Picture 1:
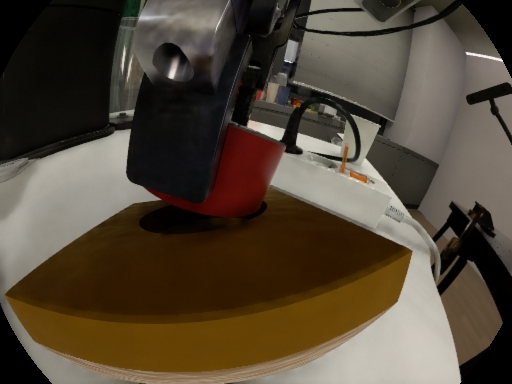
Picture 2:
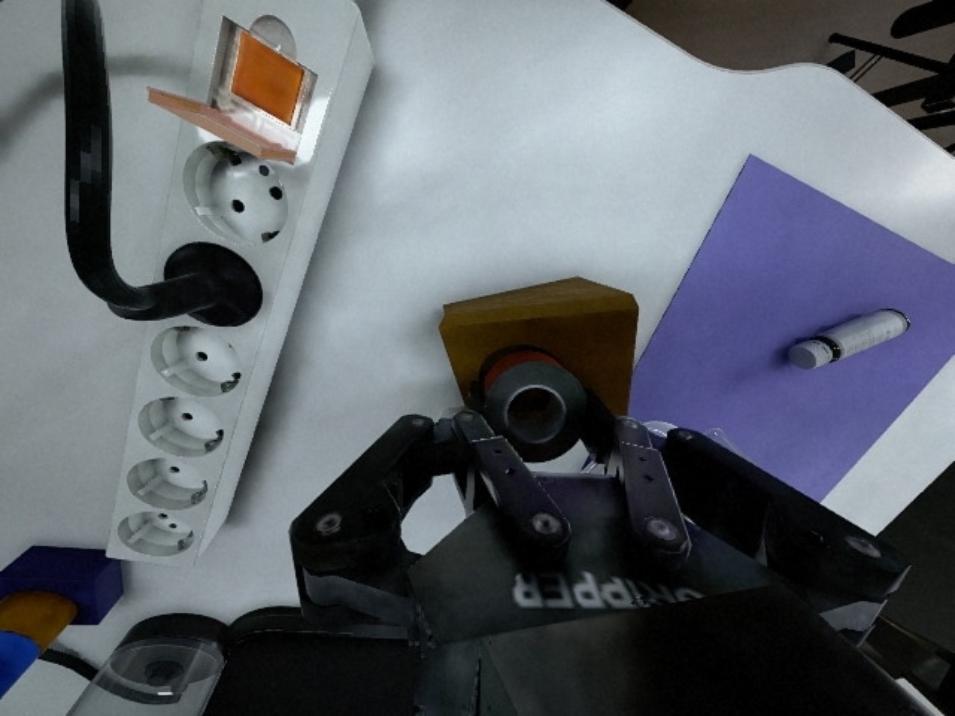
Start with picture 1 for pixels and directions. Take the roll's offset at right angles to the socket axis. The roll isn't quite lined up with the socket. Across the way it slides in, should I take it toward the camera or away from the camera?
away
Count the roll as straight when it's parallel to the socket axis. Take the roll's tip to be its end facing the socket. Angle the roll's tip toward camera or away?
toward
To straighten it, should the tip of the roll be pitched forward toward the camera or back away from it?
The tip should be pitched forward toward the camera.
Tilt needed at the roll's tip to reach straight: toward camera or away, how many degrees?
Toward, 18°
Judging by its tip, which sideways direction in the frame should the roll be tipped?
Right
